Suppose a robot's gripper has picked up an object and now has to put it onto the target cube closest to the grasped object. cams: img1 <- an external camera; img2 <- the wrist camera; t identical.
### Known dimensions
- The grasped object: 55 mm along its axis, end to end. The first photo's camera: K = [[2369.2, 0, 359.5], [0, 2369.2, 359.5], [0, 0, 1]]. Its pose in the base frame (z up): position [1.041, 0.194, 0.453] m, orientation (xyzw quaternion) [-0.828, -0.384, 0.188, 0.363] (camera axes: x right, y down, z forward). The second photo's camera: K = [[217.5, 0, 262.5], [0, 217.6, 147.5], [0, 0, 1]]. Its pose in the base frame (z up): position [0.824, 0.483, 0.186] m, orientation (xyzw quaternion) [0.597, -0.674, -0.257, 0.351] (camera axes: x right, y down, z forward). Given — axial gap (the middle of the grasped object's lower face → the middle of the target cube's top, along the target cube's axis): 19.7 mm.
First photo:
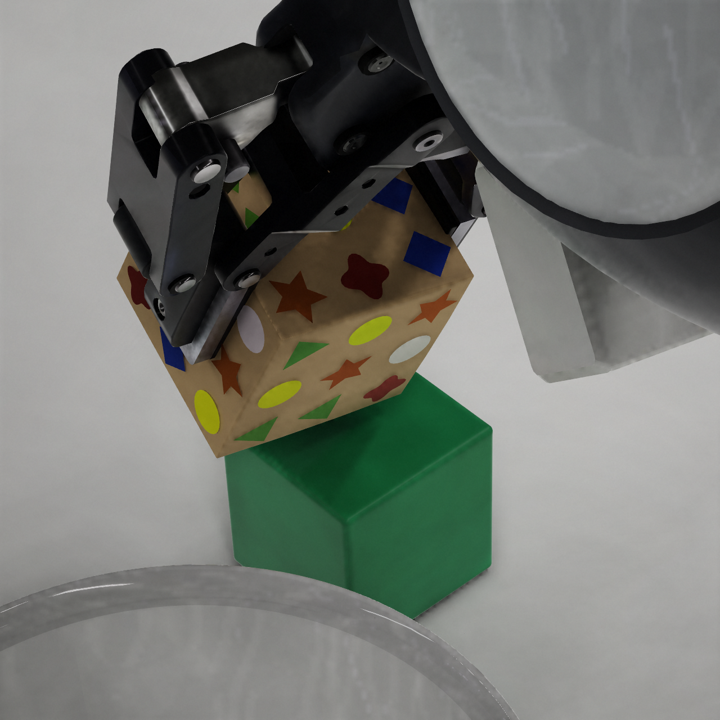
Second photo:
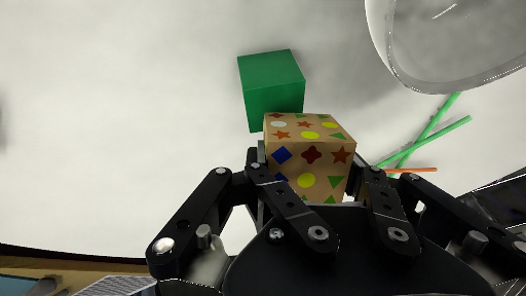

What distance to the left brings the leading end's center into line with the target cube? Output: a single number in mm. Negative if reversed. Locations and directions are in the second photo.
6.3

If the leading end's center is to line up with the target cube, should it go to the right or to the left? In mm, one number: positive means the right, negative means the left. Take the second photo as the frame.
-6.3

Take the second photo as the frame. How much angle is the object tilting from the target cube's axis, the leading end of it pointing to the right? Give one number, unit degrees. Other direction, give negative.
1

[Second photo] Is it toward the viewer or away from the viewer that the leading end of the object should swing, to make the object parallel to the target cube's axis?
Toward

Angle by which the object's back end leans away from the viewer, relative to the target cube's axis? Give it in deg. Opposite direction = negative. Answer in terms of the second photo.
-25

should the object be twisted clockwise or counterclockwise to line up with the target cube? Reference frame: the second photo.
counterclockwise

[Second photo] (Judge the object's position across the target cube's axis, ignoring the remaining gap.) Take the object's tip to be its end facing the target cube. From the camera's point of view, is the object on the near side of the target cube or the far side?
The far side.

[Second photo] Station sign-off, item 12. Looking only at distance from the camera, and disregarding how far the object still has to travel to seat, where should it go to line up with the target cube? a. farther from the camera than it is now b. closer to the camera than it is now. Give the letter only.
b
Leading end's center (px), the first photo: (258, 341)
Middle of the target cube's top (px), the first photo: (356, 423)
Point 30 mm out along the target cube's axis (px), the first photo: (351, 331)
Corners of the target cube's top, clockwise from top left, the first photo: (217, 420), (365, 331), (496, 426), (345, 523)
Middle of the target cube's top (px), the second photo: (275, 109)
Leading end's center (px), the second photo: (294, 142)
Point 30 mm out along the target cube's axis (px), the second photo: (283, 136)
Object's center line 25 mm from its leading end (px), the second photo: (298, 156)
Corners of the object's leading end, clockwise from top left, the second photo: (264, 111), (330, 113), (319, 169), (261, 167)
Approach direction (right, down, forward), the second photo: [-0.17, -0.77, 0.62]
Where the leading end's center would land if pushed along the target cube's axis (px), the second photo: (288, 126)
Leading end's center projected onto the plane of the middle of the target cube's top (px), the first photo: (262, 400)
